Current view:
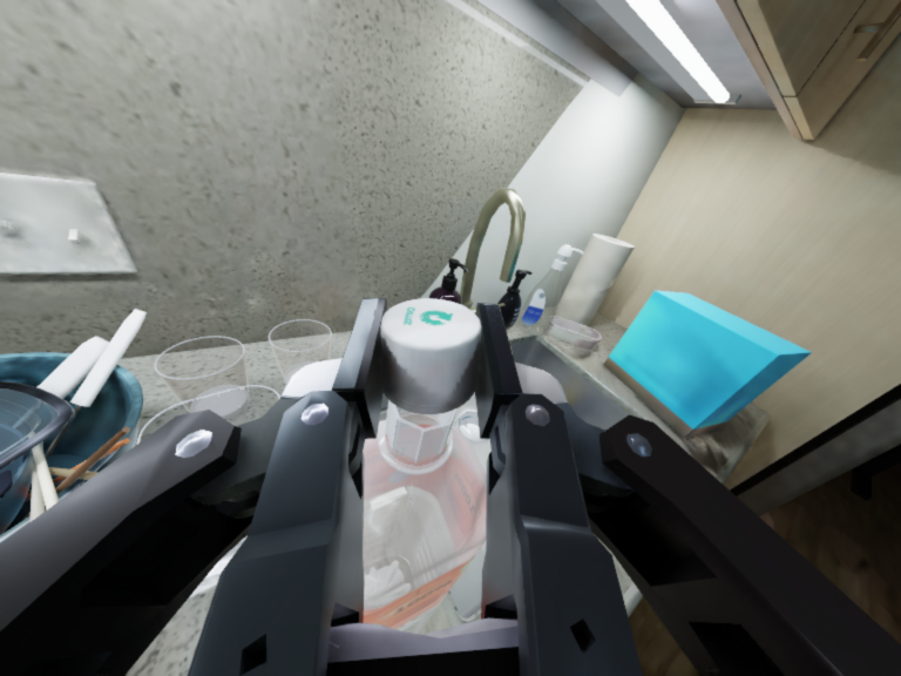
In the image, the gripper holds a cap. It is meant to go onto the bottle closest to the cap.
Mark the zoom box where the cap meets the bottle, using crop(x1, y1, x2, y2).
crop(330, 310, 550, 530)
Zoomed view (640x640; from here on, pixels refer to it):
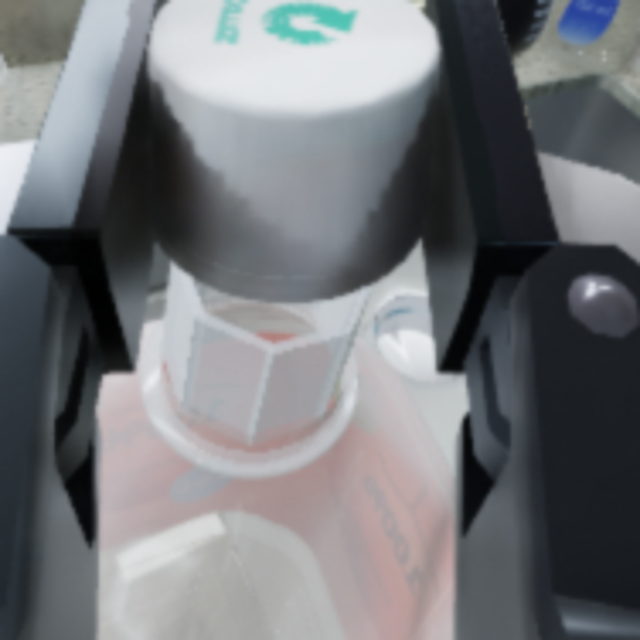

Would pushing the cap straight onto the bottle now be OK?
Not yet. Tilt the cap's upper end 8 deg to the right, pivoting on its bottom. Move the cap 3 mm away from the viewer. Then guide it straight on.
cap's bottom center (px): [290, 197]
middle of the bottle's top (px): [277, 266]
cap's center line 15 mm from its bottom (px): [295, 93]
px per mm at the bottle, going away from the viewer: 5.7
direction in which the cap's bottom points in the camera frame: [-0.08, 0.83, 0.56]
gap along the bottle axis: 16 mm
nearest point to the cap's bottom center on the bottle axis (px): [297, 179]
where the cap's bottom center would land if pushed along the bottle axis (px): [270, 285]
